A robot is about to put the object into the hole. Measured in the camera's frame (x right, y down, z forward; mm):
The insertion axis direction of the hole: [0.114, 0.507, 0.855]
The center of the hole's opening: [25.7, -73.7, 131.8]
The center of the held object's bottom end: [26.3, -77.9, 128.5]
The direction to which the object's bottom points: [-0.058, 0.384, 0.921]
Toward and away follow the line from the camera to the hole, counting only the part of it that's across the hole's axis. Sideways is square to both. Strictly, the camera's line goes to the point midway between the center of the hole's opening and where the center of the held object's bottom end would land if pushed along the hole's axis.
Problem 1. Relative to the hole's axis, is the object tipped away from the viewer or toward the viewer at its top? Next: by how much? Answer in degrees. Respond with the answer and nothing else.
toward, 6.8°

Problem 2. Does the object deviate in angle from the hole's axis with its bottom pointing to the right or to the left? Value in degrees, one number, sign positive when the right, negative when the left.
-10.8

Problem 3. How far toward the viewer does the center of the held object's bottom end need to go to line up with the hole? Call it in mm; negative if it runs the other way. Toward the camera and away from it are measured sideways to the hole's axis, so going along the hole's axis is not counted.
2.0
